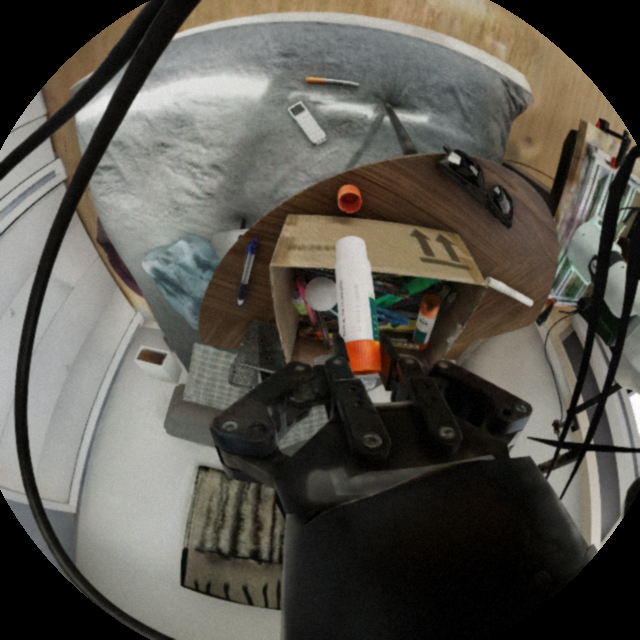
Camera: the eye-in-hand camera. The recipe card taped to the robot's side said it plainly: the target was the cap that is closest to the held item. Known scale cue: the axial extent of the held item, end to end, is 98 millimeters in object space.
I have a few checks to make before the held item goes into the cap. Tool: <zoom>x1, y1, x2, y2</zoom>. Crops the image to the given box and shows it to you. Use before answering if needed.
<zoom>260, 170, 460, 370</zoom>
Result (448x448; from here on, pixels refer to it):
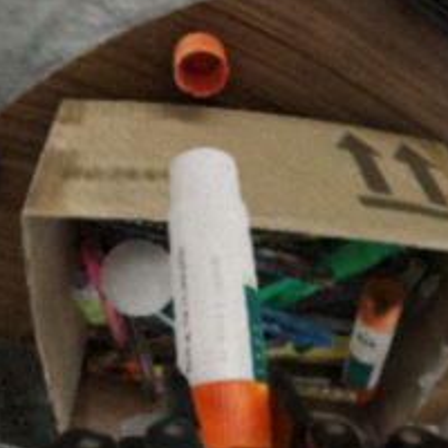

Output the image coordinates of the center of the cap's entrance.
[201, 73]

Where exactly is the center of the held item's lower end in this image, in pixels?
[202, 168]

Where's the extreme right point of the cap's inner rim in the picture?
[225, 71]

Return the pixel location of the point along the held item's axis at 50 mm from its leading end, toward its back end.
[215, 298]

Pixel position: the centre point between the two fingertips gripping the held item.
[221, 397]

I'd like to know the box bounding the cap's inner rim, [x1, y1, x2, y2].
[176, 51, 225, 94]

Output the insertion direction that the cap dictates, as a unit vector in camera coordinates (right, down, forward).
[0.05, -0.77, 0.63]

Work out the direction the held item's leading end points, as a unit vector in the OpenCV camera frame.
[-0.03, -0.94, 0.34]

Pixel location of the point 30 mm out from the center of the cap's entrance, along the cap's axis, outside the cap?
[204, 99]

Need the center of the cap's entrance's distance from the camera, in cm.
28.3 cm

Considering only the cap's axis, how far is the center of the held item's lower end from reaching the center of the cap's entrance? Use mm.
Unclear from this far: probably 81 to 110 mm. A closer look would help.

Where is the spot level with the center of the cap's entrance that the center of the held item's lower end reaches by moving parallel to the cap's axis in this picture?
[192, 66]

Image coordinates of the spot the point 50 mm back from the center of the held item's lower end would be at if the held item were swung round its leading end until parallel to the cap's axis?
[209, 266]

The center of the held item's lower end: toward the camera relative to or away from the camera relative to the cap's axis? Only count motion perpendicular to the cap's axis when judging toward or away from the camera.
Toward

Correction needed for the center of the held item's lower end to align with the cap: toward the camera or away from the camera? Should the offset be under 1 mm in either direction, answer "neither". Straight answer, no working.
Away

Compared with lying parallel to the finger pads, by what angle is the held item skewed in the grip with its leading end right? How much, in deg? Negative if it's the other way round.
-2.4

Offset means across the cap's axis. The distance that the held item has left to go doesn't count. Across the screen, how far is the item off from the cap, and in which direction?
4 mm to the left

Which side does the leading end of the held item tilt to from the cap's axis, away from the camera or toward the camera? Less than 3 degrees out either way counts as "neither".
Toward
